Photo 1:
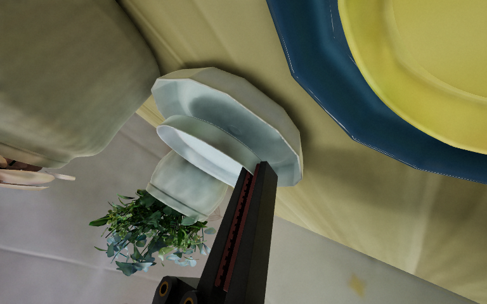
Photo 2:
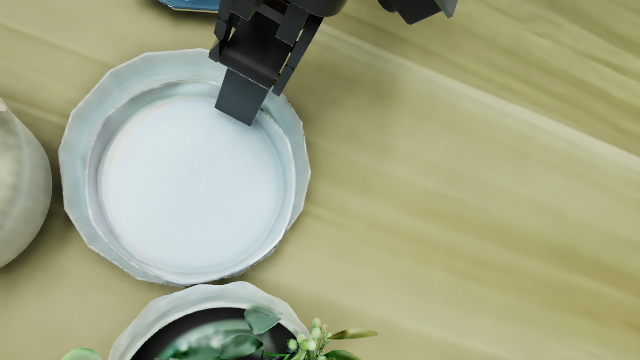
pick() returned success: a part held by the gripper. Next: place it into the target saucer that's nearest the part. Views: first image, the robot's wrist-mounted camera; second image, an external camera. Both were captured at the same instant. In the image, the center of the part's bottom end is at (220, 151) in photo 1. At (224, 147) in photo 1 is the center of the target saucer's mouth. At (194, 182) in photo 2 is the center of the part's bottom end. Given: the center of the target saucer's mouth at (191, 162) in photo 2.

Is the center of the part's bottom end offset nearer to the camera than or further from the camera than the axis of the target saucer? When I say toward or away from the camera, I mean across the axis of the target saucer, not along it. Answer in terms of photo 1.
Further
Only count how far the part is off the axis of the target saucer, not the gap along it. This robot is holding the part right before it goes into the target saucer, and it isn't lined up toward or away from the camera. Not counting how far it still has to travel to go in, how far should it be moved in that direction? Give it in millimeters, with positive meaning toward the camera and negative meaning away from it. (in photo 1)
+12 mm
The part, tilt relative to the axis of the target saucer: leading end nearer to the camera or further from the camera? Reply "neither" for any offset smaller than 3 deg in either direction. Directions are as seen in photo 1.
neither
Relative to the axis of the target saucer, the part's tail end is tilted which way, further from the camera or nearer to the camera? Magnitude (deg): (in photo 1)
0 deg
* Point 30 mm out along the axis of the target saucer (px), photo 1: (205, 176)
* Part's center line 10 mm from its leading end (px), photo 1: (215, 160)
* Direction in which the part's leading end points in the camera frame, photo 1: [0.46, -0.81, 0.35]
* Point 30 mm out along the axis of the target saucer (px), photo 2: (191, 151)
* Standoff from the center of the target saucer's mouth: 2 mm
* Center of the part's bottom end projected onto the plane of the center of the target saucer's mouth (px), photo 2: (194, 183)
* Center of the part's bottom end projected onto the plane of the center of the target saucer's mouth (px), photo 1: (221, 150)
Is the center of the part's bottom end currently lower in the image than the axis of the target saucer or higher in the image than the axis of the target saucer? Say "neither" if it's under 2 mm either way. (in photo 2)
Lower
